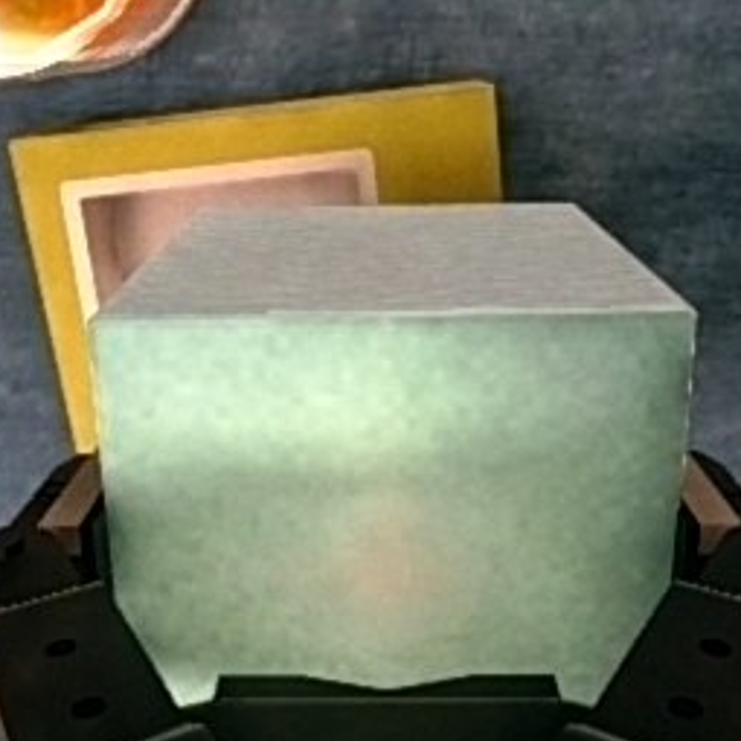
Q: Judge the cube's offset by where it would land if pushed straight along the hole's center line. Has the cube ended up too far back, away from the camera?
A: No
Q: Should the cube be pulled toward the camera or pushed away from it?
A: pushed
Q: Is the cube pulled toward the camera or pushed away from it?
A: pulled
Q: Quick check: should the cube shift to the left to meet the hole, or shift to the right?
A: It should shift to the left.
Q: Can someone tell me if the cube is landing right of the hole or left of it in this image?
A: It's landing right of it.
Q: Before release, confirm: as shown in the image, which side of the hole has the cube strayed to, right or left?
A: Right
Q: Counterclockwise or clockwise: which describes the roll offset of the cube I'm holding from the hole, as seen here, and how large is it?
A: Clockwise, 5°.
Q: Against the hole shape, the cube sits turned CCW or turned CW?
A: CW
